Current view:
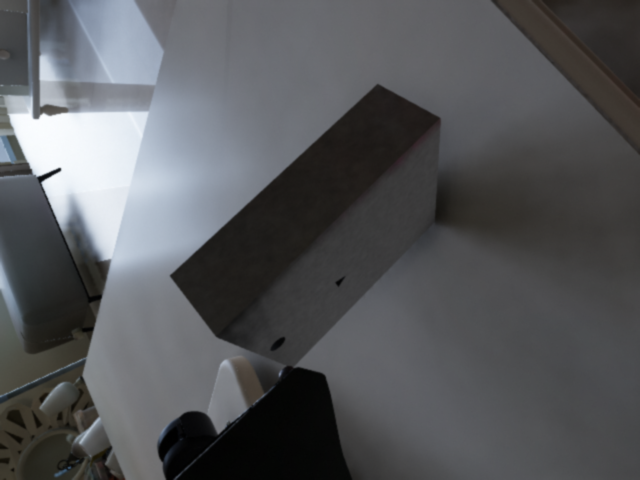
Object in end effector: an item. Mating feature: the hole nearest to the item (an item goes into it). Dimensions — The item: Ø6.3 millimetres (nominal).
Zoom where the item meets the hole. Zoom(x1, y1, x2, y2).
zoom(220, 320, 320, 420)
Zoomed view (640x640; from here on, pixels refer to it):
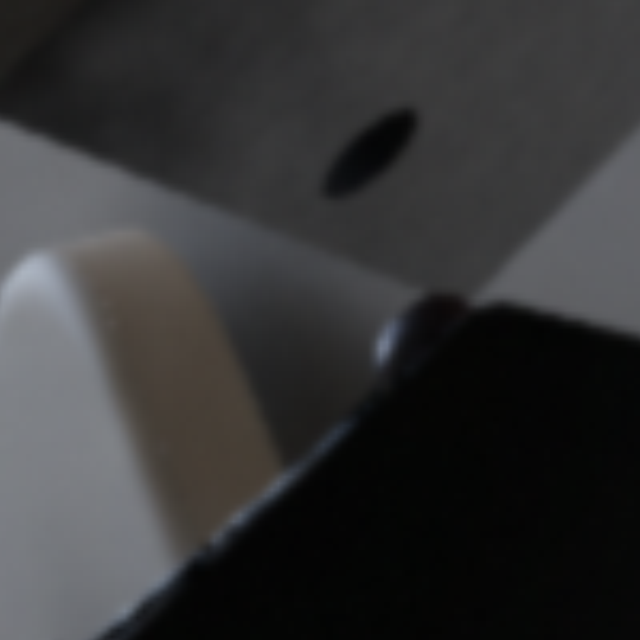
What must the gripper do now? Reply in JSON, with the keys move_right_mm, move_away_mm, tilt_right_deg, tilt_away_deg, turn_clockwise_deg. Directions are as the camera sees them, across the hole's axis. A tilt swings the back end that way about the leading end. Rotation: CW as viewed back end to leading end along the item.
{"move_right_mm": 4.5, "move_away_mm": 2.4, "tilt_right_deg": -1, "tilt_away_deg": -8, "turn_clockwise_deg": 0}
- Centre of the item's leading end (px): (404, 320)
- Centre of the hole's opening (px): (370, 154)
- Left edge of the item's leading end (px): (360, 361)
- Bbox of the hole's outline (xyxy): [323, 109, 417, 198]
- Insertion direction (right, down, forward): [-0.66, -0.59, 0.46]
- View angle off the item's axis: 80 deg
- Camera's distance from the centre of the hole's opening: 14.8 cm
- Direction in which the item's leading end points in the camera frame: [-0.68, -0.64, 0.34]
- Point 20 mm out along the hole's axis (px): (595, 415)
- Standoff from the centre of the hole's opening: 9.5 mm
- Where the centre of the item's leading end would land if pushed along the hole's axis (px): (301, 196)
